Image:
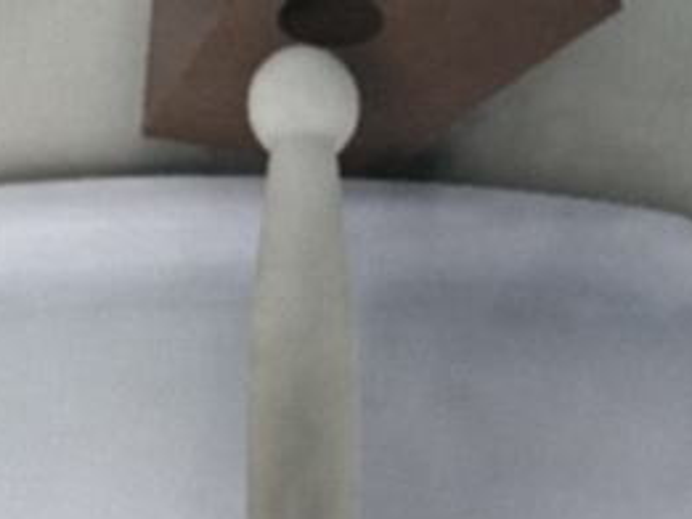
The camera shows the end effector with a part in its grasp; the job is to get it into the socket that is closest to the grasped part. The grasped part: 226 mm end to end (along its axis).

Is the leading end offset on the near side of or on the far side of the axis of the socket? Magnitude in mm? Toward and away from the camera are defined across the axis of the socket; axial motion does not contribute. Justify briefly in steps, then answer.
Leading end at (303, 52), socket at (330, 20)
Gap along the axis ≈ 9.0 mm
Pushed straight in, it lands at (304, 5)
Its miss has a component of 15.3 px to the near side
Scale that way ≈ 3.7 px/mm
Offset = 15.3 / 3.7 = 4.1 mm
Answer: Near side, 4.1 mm
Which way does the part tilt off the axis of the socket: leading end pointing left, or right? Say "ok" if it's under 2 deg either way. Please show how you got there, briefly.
Leading end at (303, 52)
50 mm back along its center line: (303, 371)
If it were straight, that would be at (299, 371)
The difference has a component of 3.7 px right
At about 7.78 px/mm, that's 3.7 / 7.78 = 0.5 mm
Its back end leans asin(0.5 / 50) = 1° that way, so its leading end points left
Answer: ok
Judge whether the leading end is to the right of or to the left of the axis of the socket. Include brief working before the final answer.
Leading end at (303, 52), socket at (330, 20)
Gap along the axis ≈ 9.0 mm
Pushed straight in, it lands at (304, 5)
Its miss has a component of 26.2 px left
Scale that way ≈ 6.88 px/mm
Offset = 26.2 / 6.88 = 3.8 mm
Answer: Left
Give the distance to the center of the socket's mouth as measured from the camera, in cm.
16.1 cm
